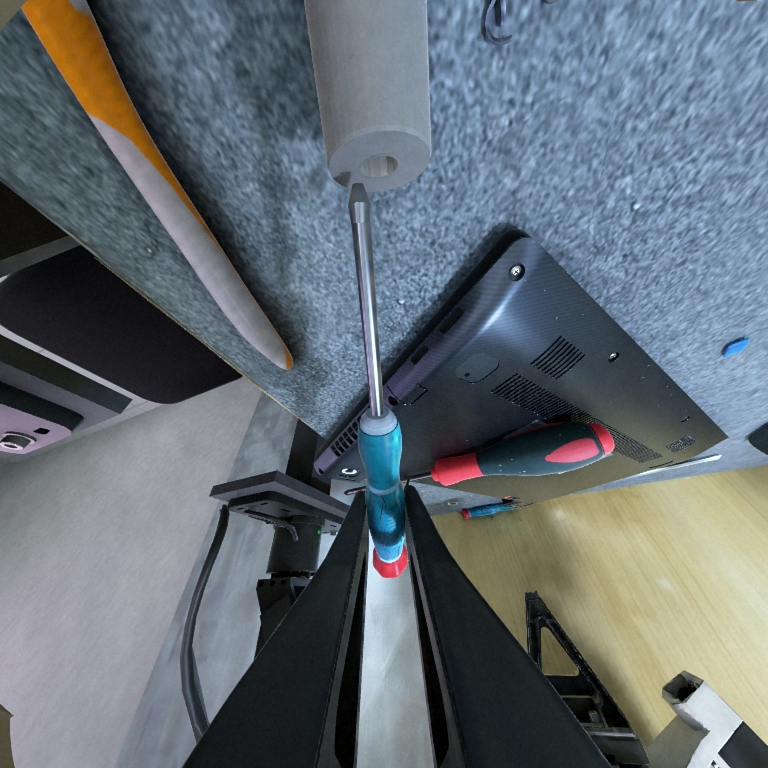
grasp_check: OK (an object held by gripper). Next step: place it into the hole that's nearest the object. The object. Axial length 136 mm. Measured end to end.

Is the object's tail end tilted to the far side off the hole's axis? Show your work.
If it were straight, the object would be seen about 67° from end-on
It's seen about 78° from end-on
Its tail end leans 78 - 67 = 11° to the far side, so its leading end points to the near side
Final answer: yes
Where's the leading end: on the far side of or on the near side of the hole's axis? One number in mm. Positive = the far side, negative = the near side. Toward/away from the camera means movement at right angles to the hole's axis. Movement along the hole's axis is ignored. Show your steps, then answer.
Leading end at [357, 183], hole at [379, 167]
Gap along the axis ≈ 2.9 mm
Pushed straight in, it lands at [355, 163]
Its miss has a component of 6.3 px to the near side
Scale that way ≈ 3.23 px/mm
Offset = 6.3 / 3.23 = 2.0 mm
Final answer: -2.0
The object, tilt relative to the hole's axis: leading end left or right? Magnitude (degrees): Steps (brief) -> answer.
Leading end at [357, 183]
50 mm back along its center line: [380, 409]
If it were straight, that would be at [385, 428]
The difference has a component of 4.6 px left
At about 3.76 px/mm, that's 4.6 / 3.76 = 1.2 mm
Its tail end leans asin(1.2 / 50) = 1° that way, so its leading end points right
Final answer: 1° right
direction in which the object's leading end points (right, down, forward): [-0.07, -0.87, -0.49]
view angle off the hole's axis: 65°
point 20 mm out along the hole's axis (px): [389, 283]
